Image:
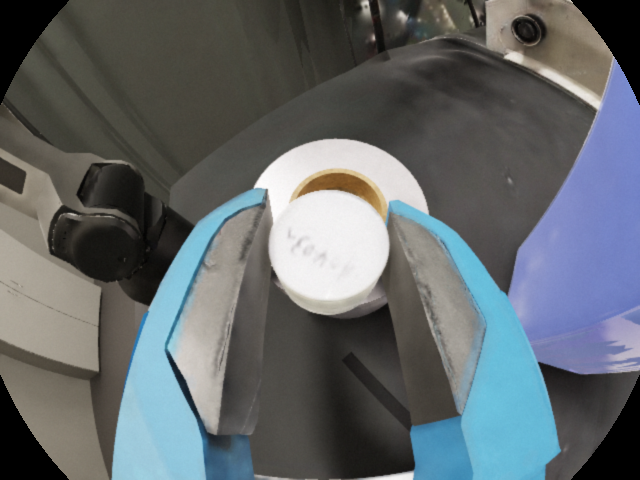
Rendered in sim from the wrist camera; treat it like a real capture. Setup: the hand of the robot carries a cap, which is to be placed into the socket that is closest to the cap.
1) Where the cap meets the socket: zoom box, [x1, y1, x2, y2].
[110, 20, 440, 350]
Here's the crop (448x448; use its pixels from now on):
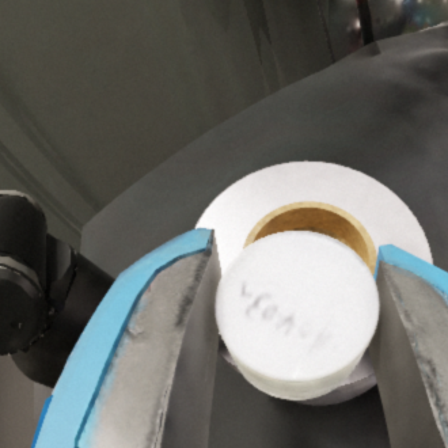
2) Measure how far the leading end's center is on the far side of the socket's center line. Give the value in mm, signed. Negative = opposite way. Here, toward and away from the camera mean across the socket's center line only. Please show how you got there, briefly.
Leading end at (296, 331), socket at (309, 257)
Gap along the axis ≈ 6.2 mm
Pushed straight in, it lands at (297, 335)
Its miss has a component of 78.4 px toward the camera
Scale that way ≈ 2.91 px/mm
Offset = 78.4 / 2.91 = 26.9 mm
Answer: -26.9
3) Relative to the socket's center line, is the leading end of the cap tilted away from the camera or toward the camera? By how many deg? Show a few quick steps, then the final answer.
If it were straight, the cap would be seen about 13° from end-on
It's seen about 19° from end-on
Its rear end leans 19 - 13 = 6° away from the camera, so its leading end points toward the camera
Answer: Toward, 6°
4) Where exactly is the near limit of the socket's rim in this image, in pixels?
(308, 316)
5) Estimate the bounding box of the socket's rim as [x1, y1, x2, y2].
[248, 207, 369, 316]
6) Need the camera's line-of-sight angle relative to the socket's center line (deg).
26°
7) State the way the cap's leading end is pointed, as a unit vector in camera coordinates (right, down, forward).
[0.03, 0.42, 0.91]
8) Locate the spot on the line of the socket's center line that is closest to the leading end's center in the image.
(309, 249)
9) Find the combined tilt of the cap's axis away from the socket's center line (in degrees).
6°
